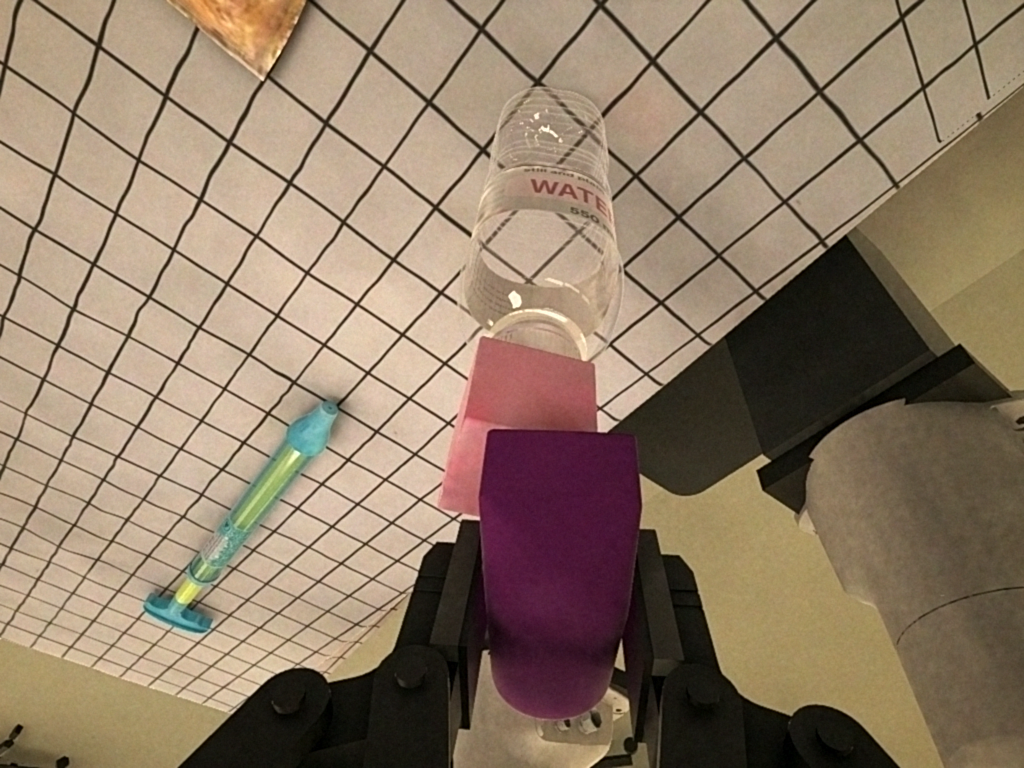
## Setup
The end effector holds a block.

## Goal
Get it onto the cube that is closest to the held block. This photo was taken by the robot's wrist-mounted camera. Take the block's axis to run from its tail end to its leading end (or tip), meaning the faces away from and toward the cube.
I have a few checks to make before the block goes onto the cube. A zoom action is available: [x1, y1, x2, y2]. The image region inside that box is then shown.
[340, 290, 810, 760]
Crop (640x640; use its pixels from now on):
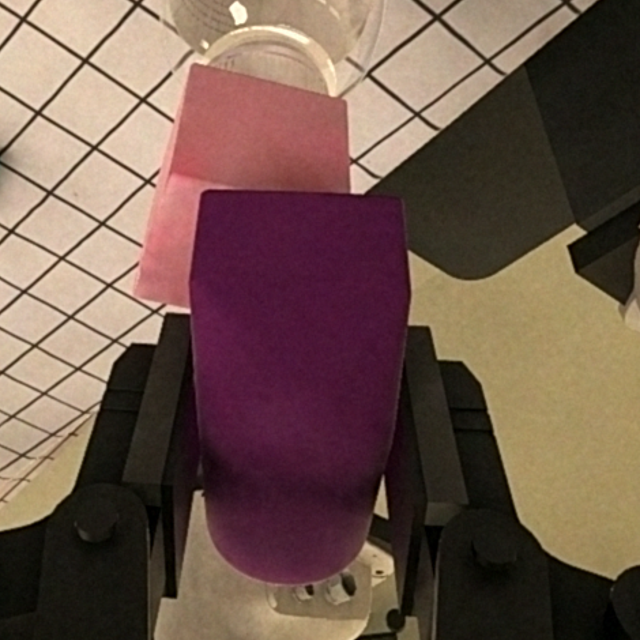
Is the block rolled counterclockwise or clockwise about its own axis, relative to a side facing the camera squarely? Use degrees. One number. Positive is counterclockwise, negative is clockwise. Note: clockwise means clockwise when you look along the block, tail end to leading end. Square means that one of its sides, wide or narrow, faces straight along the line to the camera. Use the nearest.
-1
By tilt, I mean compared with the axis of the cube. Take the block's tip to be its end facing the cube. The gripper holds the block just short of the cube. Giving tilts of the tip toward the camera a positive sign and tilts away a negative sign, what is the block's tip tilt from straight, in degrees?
+4°
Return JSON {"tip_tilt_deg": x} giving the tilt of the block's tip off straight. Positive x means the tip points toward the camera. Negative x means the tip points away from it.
{"tip_tilt_deg": 4}
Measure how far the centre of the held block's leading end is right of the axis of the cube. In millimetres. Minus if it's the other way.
11.0
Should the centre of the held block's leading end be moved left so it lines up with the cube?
yes
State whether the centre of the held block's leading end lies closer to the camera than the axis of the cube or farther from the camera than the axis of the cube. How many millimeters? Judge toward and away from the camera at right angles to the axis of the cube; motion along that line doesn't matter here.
farther, 0.1 mm
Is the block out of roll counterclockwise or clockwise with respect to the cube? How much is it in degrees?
counterclockwise, 15 deg
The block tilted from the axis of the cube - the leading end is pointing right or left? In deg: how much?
right, 1 deg
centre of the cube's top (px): [235, 261]
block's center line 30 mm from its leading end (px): [289, 473]
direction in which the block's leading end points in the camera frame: [0.08, -0.70, 0.71]
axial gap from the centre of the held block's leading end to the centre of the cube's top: 9.6 mm
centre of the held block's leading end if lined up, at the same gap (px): [232, 302]
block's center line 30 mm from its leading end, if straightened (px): [291, 466]
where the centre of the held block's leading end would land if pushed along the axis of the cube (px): [294, 265]
